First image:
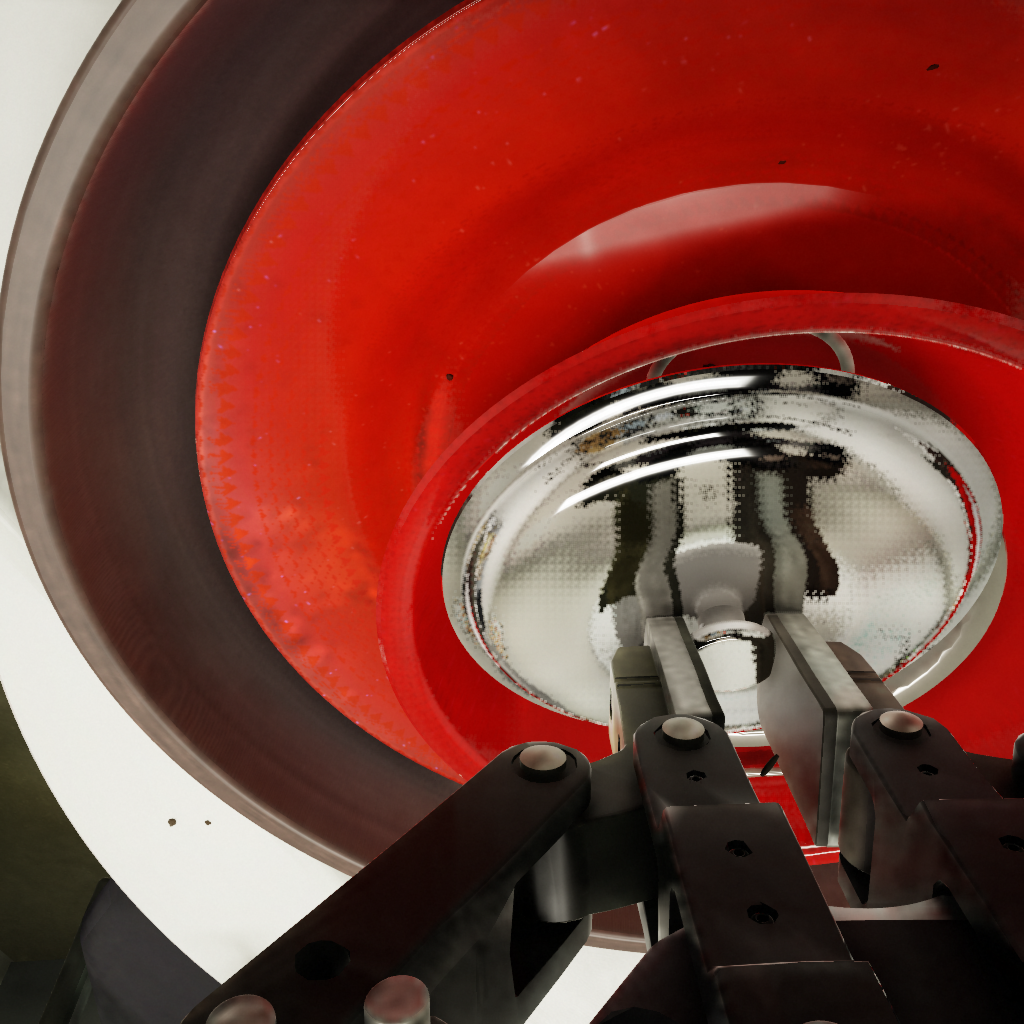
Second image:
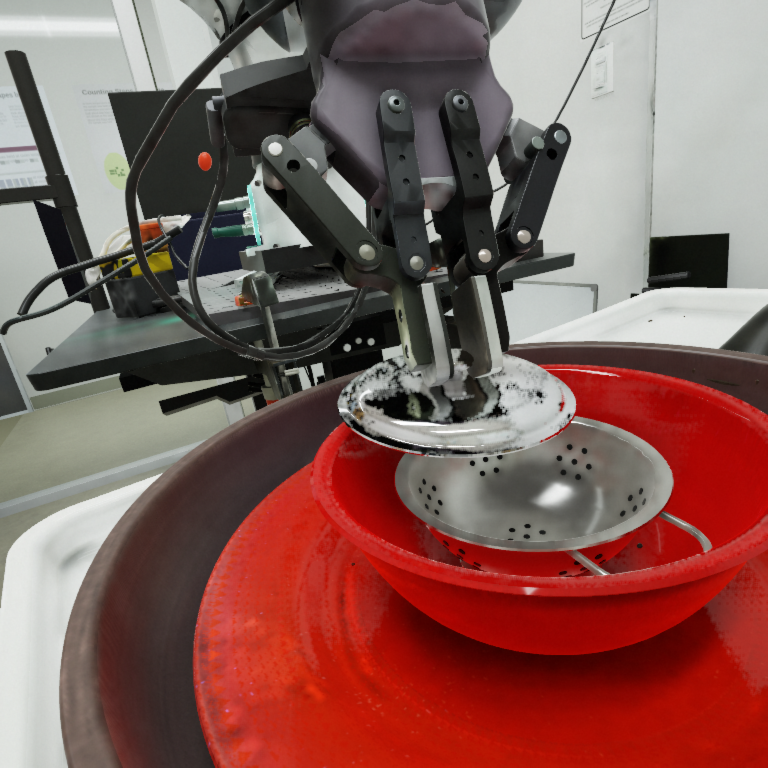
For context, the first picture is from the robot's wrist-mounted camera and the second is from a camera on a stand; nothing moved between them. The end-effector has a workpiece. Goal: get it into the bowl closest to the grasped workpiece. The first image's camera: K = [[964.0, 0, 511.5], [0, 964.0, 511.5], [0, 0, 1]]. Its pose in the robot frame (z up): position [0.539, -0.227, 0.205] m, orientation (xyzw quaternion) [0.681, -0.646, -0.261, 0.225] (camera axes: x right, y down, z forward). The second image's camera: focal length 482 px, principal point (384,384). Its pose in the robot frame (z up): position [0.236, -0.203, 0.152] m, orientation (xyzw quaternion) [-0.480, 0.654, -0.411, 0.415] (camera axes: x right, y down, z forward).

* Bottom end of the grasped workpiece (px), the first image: (713,580)
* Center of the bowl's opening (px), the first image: (771,657)
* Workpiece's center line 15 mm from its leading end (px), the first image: (726,649)
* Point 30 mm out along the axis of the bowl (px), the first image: (794,783)
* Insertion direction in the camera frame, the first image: [0.06, -0.64, 0.76]
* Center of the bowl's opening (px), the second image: (524,432)
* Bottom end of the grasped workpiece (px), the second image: (452,396)
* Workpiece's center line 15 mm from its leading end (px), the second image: (452,363)
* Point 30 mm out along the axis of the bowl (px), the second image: (519,356)
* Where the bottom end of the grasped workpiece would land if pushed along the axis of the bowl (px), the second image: (455,415)
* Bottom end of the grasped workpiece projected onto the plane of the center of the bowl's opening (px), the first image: (708,548)
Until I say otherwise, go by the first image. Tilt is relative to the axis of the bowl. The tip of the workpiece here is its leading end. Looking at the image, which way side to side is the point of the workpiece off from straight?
Left
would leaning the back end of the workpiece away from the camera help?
no
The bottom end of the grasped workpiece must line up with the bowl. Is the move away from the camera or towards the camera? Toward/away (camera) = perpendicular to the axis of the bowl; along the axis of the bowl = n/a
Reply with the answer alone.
Away
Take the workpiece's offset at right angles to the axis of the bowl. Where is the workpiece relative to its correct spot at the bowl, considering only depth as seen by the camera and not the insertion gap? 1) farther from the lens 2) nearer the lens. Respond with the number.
2
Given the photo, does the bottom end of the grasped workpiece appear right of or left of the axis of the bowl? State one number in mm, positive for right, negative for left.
-8.4
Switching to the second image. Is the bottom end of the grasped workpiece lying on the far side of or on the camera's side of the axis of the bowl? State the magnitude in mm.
Far side, 20.7 mm
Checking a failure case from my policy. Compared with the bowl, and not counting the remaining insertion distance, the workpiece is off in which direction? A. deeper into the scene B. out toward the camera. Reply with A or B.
A
